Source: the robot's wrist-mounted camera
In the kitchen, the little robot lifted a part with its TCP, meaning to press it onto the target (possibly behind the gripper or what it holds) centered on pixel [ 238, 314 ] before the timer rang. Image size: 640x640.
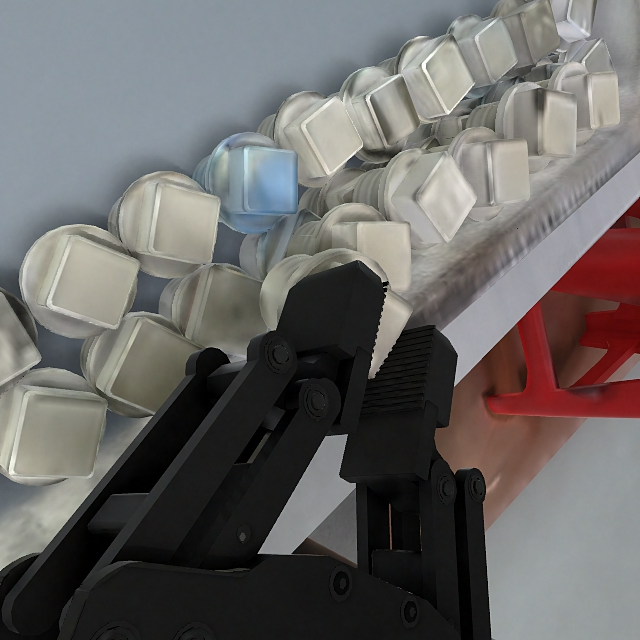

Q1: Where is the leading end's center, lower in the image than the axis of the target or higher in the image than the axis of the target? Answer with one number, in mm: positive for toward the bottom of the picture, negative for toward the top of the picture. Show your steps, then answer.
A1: Leading end at (295, 295), target at (238, 314)
Gap along the axis ≈ 22.0 mm
Pushed straight on, it lands at (245, 292)
Its miss has a component of 22.7 px toward the top of the picture
Scale that way ≈ 3.94 px/mm
Offset = 22.7 / 3.94 = 5.8 mm
Final answer: -5.8

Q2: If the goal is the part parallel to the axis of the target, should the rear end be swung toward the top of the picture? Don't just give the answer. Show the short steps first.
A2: Leading end at (295, 295)
10 mm back along its center line: (318, 305)
If it were straight, that would be at (321, 297)
The difference has a component of 8.6 px toward the bottom of the picture
At about 4.61 px/mm, that's 8.6 / 4.61 = 1.9 mm
Its rear end leans asin(1.9 / 10) = 11° that way, so its leading end points toward the top of the picture
Final answer: yes

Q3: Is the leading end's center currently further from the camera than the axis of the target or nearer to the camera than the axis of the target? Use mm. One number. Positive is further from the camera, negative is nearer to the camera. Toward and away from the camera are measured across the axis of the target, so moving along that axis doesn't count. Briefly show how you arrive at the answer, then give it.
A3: Leading end at (295, 295), target at (238, 314)
Gap along the axis ≈ 22.0 mm
Pushed straight on, it lands at (245, 292)
Its miss has a component of 4.9 px further from the camera
Scale that way ≈ 3.41 px/mm
Offset = 4.9 / 3.41 = 1.4 mm
Final answer: +1.4

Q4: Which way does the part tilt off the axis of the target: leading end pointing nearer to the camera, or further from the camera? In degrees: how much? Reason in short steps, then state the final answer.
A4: If it were straight, the part would be seen about 35° from end-on
It's seen about 33° from end-on
Its rear end leans 35 - 33 = 2° nearer to the camera, so its leading end points further from the camera
Final answer: 2° further

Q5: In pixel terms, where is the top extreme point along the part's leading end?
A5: (303, 253)

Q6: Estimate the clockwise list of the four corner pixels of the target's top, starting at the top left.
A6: (213, 262), (281, 285), (262, 362), (192, 345)

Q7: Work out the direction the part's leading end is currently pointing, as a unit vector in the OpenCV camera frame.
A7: [-0.53, -0.25, 0.81]

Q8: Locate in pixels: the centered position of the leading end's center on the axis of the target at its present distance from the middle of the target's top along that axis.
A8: (287, 320)
